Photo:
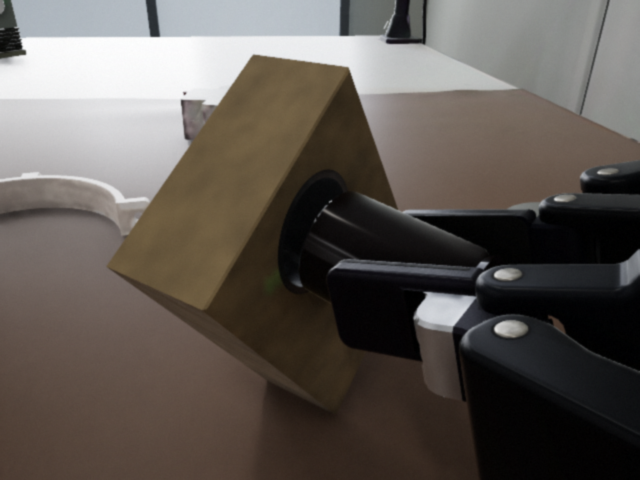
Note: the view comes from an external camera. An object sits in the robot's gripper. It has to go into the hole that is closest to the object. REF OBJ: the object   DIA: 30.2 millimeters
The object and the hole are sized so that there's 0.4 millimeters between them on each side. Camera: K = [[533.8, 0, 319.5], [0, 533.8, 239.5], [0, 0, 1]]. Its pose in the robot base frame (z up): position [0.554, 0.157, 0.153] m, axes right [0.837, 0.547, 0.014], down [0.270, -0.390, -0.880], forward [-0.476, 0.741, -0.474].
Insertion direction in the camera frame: [-0.84, -0.27, 0.48]
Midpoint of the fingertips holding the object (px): x=371, y=274

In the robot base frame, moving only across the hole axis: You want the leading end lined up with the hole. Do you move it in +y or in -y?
-y

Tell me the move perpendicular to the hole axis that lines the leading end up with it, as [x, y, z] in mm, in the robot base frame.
[0.0, -2.2, 2.4]
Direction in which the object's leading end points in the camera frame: [-0.79, -0.40, 0.46]

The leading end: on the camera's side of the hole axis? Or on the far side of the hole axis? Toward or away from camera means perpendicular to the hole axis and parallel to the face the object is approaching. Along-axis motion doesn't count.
Far side

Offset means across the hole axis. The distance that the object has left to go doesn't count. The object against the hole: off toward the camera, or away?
away
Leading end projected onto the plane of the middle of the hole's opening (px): x=321, y=237

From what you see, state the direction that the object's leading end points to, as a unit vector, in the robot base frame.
[-0.99, 0.06, 0.13]

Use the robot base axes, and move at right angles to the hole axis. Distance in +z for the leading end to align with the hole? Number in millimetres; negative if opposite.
2.4
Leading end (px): x=331, y=240

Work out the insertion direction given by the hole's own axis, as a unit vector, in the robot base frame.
[-1.00, 0.00, 0.00]
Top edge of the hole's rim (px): x=333, y=179
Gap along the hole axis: 3.3 mm
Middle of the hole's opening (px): x=316, y=232

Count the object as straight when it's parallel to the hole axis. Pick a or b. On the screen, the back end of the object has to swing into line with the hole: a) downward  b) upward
b

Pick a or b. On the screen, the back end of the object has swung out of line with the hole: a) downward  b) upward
a
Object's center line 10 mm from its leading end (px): x=360, y=255
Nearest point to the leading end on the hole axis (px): x=326, y=236
